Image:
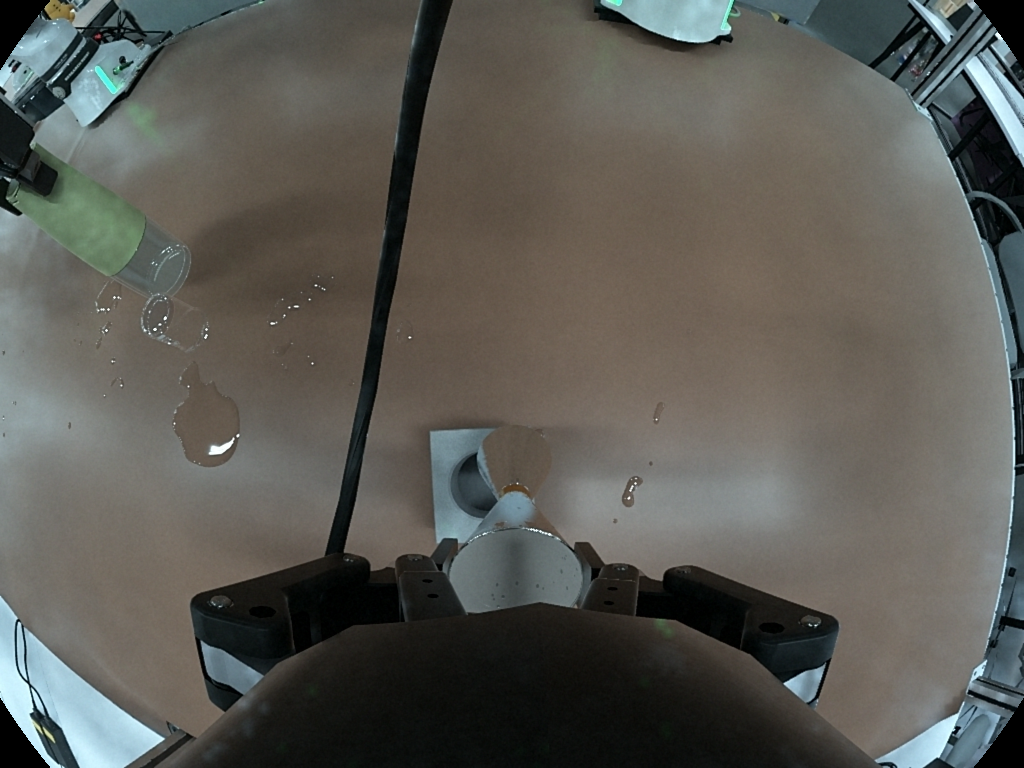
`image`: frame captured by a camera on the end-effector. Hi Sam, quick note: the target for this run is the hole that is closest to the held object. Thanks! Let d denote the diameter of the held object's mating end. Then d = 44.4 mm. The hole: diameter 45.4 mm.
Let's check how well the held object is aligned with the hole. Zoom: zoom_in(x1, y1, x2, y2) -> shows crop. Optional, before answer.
zoom_in(340, 260, 710, 630)
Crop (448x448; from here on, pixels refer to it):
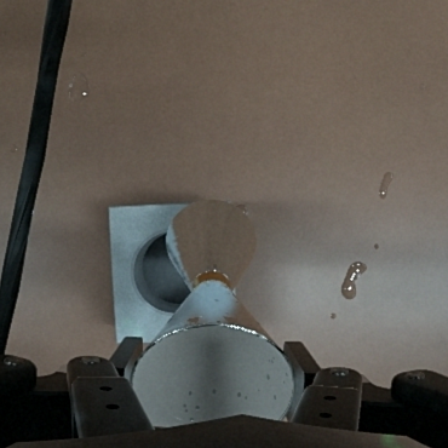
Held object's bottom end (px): [211, 242]
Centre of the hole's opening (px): [174, 272]
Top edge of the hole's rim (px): [174, 231]
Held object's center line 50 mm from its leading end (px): [211, 289]
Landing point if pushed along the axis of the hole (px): [211, 241]

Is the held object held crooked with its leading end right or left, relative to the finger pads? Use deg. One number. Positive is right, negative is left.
-1.0

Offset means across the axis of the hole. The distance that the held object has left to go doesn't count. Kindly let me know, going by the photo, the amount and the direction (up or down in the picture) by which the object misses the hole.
Up, 17.4 mm

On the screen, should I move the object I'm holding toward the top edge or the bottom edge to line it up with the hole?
bottom

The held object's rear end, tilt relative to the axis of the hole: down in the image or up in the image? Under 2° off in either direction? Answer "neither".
Down

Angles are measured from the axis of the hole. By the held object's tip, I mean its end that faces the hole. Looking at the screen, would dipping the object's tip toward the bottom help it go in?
Yes
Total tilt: 20.7°
